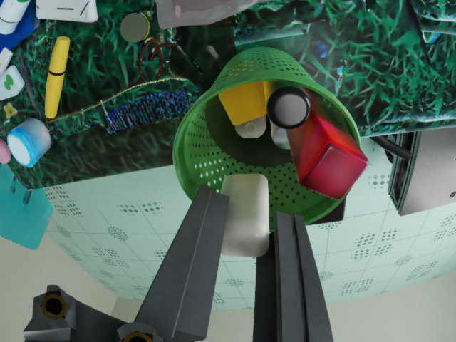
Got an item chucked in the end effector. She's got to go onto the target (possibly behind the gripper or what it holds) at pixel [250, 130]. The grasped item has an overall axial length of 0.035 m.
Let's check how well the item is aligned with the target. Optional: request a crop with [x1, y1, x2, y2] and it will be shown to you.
[150, 60, 330, 240]
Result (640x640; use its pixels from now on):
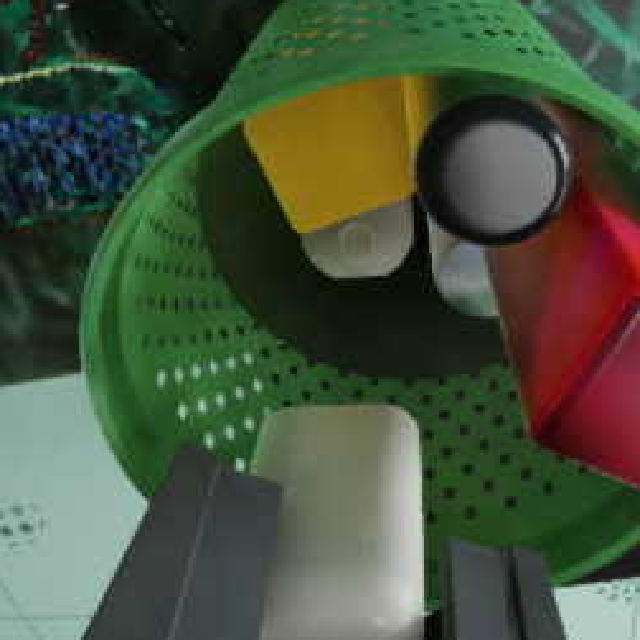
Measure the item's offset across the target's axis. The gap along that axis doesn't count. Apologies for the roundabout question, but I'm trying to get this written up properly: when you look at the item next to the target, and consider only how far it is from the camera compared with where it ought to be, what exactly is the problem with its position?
It's too far from the camera
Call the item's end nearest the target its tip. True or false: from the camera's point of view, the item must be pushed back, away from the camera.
False
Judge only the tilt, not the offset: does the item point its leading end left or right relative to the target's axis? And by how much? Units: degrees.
0.0 deg
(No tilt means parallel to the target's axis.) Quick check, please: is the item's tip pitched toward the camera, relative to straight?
No
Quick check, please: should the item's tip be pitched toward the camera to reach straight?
Yes
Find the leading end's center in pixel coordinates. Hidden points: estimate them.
[341, 464]
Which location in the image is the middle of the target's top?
[355, 249]
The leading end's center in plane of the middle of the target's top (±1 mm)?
no
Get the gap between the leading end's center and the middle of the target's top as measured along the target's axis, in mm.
48.4 mm
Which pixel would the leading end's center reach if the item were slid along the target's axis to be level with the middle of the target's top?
[354, 287]
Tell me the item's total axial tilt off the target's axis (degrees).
4.5 deg
